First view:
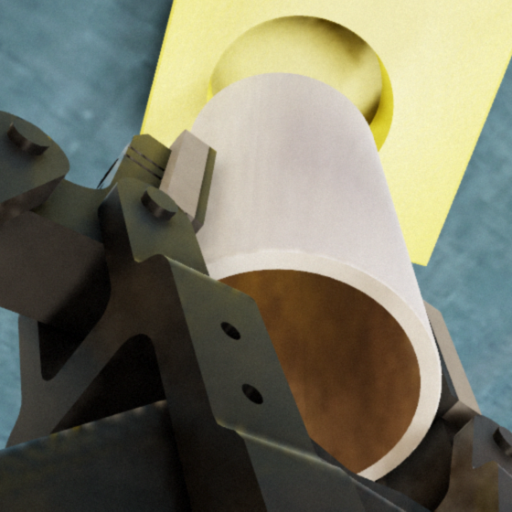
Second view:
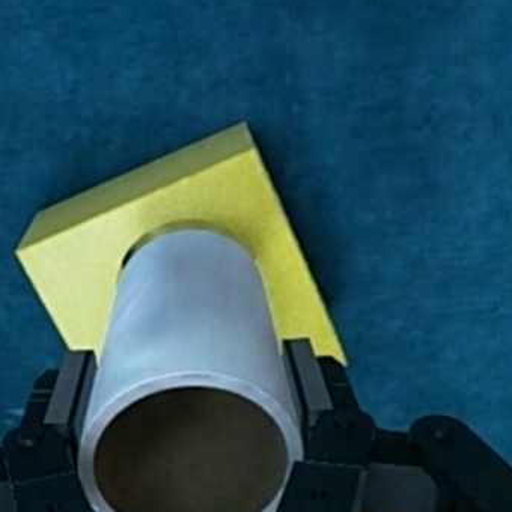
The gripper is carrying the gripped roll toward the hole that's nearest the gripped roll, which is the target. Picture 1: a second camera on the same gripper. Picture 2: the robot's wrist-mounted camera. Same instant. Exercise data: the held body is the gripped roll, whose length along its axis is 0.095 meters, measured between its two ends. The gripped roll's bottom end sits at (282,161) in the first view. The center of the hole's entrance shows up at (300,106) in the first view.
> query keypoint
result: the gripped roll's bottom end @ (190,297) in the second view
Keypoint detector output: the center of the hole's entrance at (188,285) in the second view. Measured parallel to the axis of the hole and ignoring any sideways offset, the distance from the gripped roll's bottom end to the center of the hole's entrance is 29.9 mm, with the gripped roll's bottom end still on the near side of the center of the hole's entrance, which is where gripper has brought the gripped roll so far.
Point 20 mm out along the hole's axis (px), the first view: (304,126)
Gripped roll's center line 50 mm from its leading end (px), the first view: (282,251)
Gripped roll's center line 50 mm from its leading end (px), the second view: (190,369)
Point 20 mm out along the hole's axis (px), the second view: (188,308)
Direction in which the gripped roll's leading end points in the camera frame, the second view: [-0.03, -0.24, 0.97]
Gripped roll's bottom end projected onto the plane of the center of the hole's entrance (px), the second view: (189,262)
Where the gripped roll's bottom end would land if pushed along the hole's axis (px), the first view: (279,127)

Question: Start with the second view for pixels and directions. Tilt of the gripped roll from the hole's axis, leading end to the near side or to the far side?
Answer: Far side

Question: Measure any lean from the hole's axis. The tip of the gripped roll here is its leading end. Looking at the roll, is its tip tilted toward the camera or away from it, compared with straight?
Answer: away

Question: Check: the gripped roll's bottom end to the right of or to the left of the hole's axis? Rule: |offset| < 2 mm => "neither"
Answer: neither

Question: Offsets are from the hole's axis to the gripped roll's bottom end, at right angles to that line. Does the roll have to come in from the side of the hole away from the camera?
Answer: No

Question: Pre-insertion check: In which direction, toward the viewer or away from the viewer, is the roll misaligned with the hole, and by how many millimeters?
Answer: Toward the viewer, 9 mm
